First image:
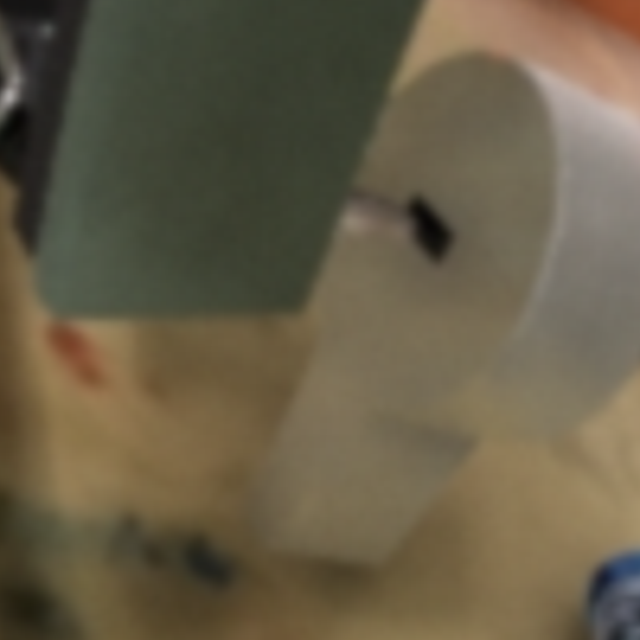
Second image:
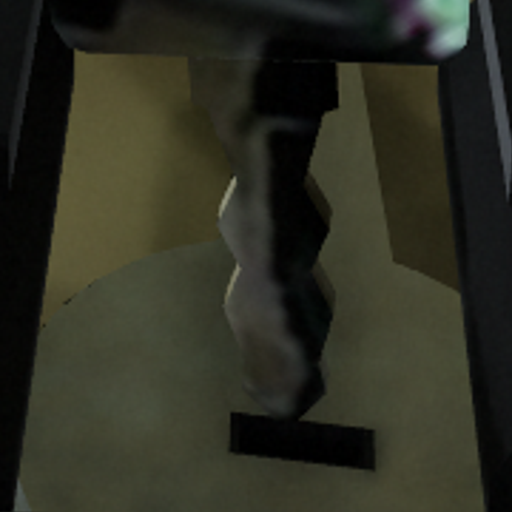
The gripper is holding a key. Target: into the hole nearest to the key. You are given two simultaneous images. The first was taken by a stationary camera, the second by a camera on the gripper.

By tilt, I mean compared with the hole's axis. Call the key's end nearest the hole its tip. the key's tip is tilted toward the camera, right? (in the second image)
no

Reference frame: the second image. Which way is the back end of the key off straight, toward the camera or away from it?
Toward the camera, by 3°.

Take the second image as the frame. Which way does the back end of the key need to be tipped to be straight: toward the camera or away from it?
The back end needs to be tipped away from the camera.

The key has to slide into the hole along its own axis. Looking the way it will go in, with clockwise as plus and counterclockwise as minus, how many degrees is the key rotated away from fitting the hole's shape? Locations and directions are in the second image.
+5°

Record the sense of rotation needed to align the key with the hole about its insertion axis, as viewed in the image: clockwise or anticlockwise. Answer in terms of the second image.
anticlockwise

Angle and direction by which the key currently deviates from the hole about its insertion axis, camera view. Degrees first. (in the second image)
5° clockwise

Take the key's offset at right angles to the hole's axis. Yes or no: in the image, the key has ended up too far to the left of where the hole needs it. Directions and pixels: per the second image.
Yes

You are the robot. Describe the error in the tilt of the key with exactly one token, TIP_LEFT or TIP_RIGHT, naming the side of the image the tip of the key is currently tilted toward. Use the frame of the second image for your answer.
TIP_RIGHT

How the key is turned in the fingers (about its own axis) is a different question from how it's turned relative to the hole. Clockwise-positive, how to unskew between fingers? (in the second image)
-6°
